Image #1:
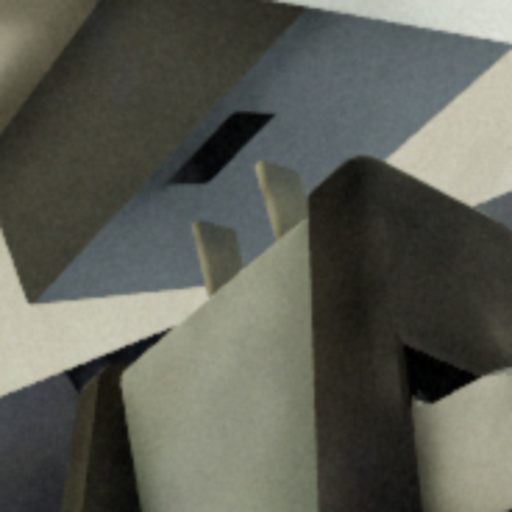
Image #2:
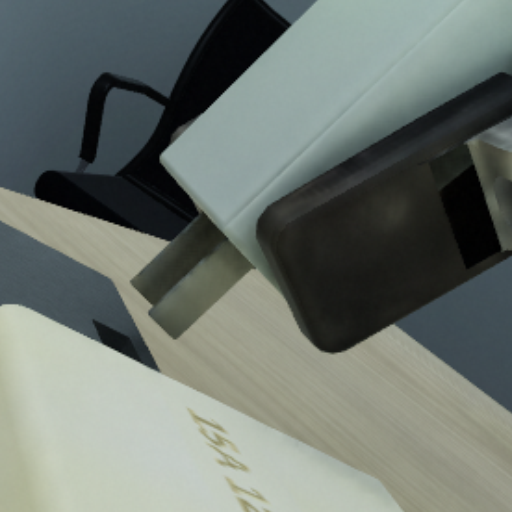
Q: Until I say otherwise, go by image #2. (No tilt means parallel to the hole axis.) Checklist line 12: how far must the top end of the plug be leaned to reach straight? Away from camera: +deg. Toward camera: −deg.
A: -7°

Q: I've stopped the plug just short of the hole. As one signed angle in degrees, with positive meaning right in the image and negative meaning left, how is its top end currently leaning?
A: 13°

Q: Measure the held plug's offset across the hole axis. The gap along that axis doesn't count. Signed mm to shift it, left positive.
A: 1 mm
